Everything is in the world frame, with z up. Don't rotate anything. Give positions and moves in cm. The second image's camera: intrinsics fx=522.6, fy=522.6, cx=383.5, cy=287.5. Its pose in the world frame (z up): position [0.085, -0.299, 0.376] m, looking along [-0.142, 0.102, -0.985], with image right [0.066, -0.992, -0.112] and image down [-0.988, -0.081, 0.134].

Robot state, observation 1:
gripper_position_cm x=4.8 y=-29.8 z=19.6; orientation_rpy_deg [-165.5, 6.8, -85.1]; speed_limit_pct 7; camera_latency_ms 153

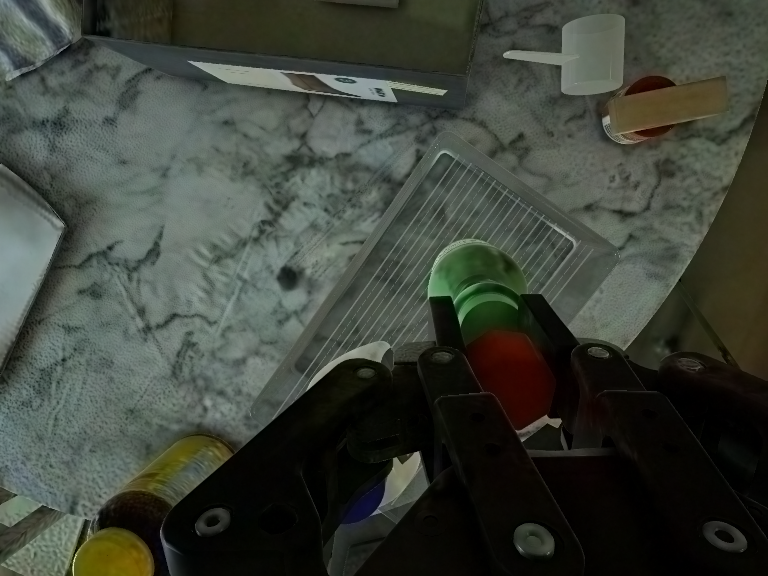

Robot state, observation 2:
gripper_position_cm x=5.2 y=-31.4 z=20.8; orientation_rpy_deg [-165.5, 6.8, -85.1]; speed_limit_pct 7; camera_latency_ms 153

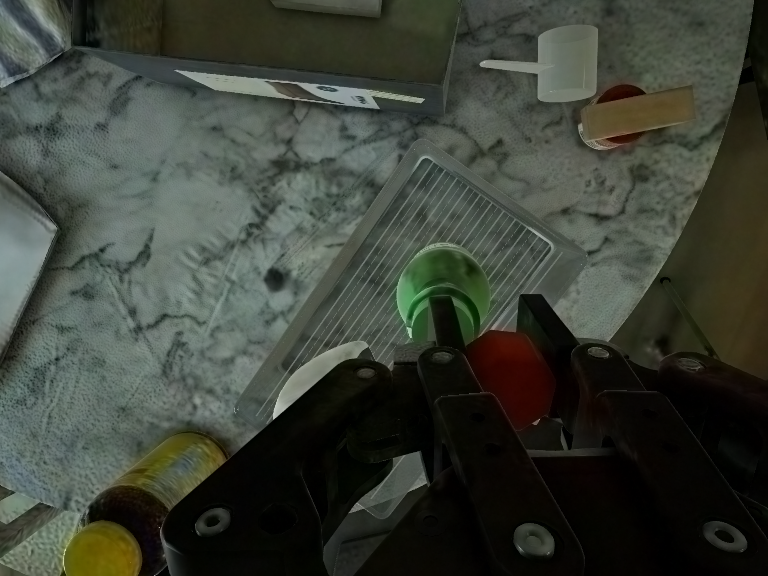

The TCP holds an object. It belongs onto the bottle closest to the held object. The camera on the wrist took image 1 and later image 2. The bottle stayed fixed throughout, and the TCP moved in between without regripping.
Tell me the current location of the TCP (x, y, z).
x=5.2 y=-31.4 z=20.8
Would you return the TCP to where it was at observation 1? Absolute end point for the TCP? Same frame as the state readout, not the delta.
x=4.8 y=-29.8 z=19.6
